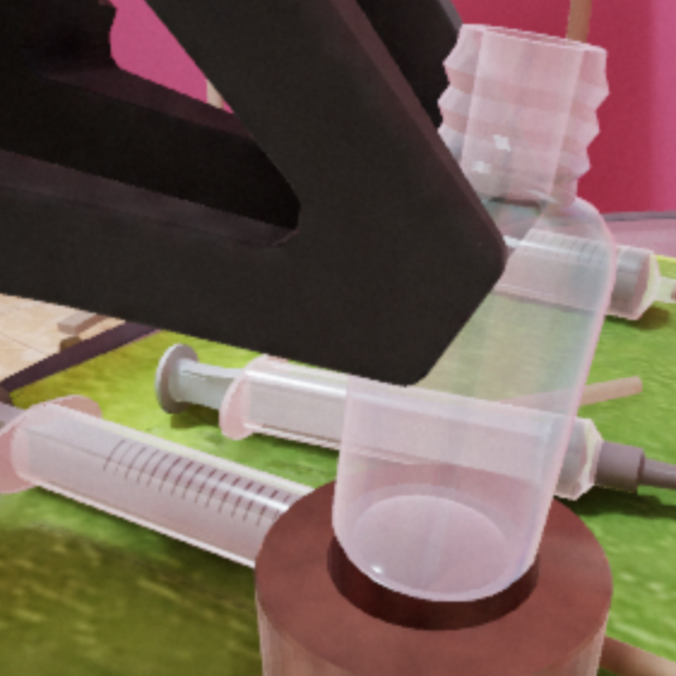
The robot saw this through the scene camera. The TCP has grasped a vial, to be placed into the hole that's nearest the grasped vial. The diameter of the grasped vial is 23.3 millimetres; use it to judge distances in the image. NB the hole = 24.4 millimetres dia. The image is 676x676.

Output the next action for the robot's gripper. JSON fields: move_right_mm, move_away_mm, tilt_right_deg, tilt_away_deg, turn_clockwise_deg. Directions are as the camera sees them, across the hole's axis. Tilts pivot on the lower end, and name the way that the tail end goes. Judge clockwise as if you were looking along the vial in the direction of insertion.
{"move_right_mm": 0.2, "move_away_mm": -0.7, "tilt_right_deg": -7, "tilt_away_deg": 0, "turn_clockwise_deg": 0}
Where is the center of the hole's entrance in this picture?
(433, 555)
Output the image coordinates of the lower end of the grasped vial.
(432, 540)
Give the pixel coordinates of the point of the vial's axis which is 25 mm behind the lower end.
(472, 340)
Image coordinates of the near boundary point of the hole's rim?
(430, 630)
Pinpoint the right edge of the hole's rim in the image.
(540, 561)
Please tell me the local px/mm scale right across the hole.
8.7
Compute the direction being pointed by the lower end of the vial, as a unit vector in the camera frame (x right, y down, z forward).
[-0.15, 0.84, 0.52]
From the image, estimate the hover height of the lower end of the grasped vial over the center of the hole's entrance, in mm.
1.6
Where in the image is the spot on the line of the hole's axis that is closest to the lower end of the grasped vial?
(434, 544)
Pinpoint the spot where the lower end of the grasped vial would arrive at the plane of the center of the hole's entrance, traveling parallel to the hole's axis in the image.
(431, 551)
